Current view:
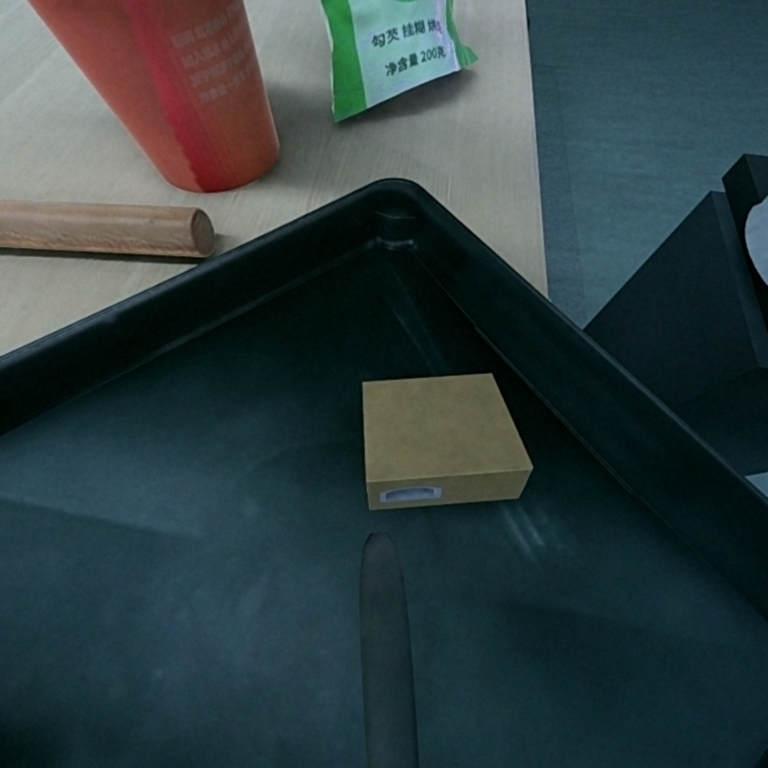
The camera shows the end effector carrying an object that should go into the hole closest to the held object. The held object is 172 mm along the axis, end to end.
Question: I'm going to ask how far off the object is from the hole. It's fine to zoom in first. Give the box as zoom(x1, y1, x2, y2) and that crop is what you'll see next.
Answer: zoom(170, 468, 470, 768)
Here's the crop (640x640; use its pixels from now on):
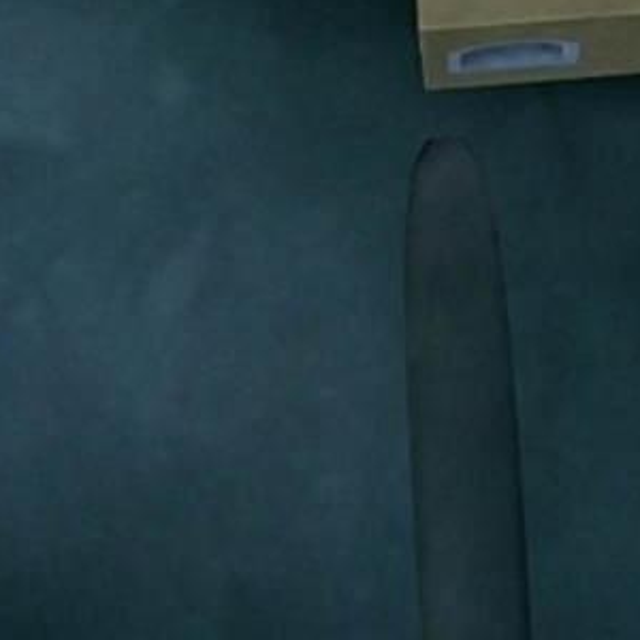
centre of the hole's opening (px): [513, 54]
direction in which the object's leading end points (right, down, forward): [-0.06, -0.43, 0.90]
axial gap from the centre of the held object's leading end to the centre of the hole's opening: 10.4 mm
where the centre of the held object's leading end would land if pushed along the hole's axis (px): [441, 68]

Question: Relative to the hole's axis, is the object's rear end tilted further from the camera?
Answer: no

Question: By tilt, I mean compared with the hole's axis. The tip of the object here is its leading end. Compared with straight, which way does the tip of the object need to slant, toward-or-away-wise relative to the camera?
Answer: Toward the camera

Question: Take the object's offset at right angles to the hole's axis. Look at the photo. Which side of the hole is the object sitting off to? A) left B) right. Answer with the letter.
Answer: A

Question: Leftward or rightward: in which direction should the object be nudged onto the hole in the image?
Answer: Rightward

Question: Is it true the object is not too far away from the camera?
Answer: No

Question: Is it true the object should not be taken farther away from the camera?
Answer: Yes
